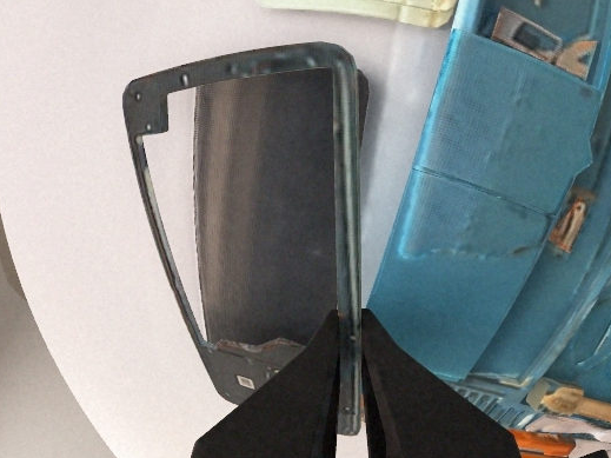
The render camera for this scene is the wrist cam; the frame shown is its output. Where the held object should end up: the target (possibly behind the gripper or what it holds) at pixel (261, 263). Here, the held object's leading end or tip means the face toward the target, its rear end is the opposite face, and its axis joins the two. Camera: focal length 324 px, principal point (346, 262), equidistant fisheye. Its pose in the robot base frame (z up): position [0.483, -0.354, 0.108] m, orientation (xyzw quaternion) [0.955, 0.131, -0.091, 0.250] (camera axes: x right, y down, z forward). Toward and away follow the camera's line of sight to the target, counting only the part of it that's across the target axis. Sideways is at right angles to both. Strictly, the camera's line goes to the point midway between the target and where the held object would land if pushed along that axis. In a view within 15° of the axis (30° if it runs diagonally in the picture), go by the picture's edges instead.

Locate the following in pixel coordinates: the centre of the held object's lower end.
(252, 296)
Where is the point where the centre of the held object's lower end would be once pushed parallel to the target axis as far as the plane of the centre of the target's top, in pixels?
(272, 273)
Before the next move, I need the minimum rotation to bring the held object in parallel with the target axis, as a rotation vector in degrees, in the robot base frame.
[-5, 2, 0]
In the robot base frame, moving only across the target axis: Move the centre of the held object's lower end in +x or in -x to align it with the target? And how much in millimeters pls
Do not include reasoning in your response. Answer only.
-x, 5.5 mm
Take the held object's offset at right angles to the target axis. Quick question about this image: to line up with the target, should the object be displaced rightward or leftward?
It should be displaced leftward.
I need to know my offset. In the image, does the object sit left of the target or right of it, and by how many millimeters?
Right of it, 6.2 mm
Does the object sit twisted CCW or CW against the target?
It sits twisted 10° CCW.
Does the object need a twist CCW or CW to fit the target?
It needs a 10° twist CW.
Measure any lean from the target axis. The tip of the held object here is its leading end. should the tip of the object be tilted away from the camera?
yes
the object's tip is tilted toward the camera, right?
yes
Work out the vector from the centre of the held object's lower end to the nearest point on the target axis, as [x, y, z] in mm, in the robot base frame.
[-5.5, 2.9, 0.0]
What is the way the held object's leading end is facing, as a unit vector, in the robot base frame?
[0.03, 0.08, -1.00]
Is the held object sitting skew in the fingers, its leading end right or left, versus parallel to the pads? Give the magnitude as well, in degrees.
Unclear from this view: somewhere between 12° right and 41° right. A closer look or another angle would help.
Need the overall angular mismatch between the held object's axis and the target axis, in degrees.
5°
